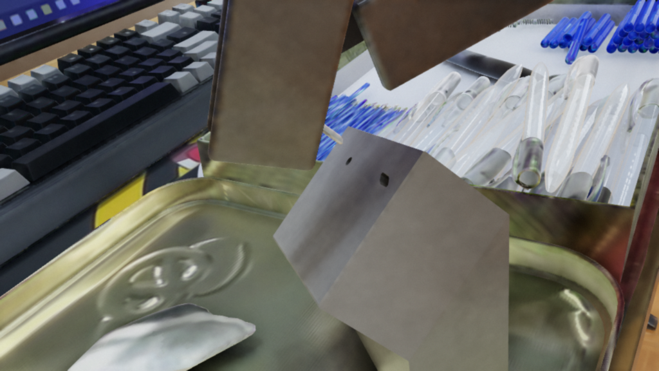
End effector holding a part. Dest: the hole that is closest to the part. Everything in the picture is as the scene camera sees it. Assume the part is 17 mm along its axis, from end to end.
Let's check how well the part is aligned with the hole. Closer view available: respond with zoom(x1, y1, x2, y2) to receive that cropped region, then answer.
zoom(300, 100, 410, 210)
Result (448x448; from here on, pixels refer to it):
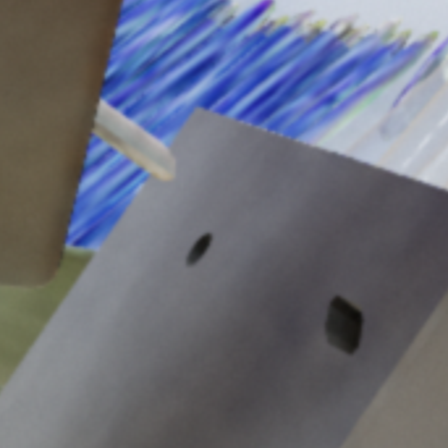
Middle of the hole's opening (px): [343, 324]
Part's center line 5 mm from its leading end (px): [108, 124]
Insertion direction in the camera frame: [0.78, 0.53, 0.33]
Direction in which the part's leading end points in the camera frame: [0.78, 0.53, 0.32]
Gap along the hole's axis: 16 mm
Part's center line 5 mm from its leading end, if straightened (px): [108, 124]
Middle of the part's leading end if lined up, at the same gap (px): [153, 189]
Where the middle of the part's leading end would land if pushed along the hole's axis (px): [359, 304]
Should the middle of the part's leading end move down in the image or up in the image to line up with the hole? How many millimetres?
2 mm down
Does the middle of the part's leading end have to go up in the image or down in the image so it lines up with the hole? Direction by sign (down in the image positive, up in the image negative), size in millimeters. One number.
2
